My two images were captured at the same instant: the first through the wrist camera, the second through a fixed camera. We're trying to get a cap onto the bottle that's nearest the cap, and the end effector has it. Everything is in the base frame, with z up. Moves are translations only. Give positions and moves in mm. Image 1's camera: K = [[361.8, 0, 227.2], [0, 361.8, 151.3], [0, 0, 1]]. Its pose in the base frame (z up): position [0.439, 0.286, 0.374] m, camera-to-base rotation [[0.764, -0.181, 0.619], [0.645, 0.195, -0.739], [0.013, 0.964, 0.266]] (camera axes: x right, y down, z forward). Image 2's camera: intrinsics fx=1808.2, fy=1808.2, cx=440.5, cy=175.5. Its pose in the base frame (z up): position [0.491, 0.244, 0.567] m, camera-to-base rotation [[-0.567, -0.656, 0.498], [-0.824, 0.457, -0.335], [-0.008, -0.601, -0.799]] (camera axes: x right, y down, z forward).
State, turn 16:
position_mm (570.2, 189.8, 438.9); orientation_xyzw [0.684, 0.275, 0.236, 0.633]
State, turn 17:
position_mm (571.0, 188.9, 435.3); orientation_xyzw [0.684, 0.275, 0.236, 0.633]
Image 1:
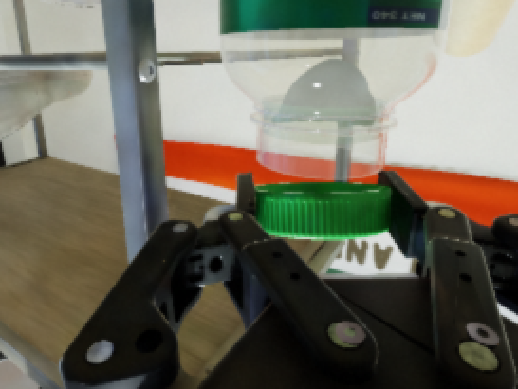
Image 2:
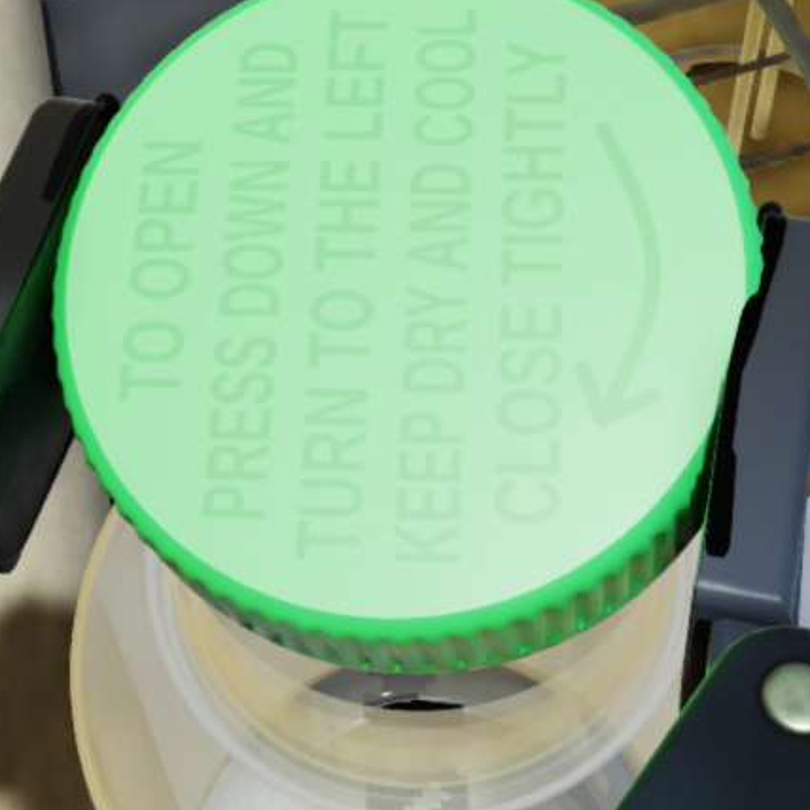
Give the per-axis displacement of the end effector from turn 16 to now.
(0.8, -0.9, -3.6)

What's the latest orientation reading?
[0.684, 0.275, 0.236, 0.633]

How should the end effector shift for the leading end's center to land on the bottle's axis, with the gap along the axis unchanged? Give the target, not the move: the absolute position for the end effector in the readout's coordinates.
(566.3, 192.3, 435.3)
